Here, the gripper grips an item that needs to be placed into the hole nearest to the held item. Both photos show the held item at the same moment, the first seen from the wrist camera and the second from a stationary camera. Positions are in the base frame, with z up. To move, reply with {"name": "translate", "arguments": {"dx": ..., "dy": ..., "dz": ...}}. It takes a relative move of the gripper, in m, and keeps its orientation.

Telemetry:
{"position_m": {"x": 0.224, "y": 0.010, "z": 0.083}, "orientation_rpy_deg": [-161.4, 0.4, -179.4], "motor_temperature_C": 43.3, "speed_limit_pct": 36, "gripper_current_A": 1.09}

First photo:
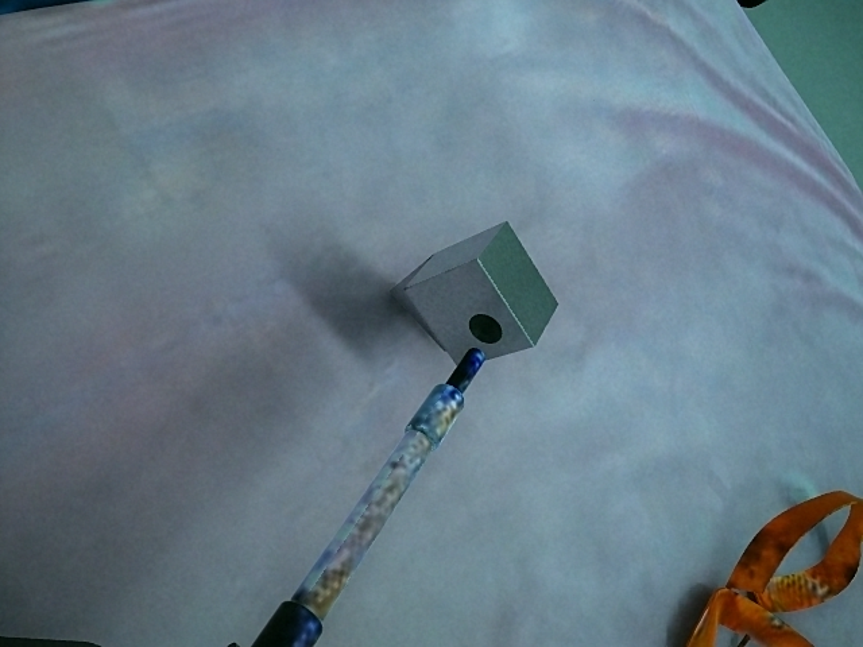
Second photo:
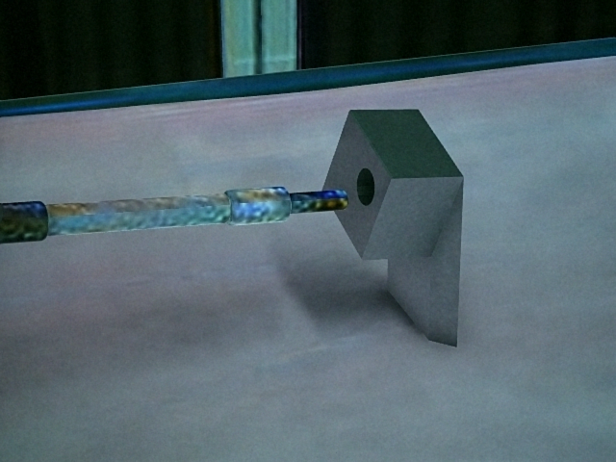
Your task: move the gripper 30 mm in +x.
{"name": "translate", "arguments": {"dx": 0.030, "dy": 0.000, "dz": 0.000}}
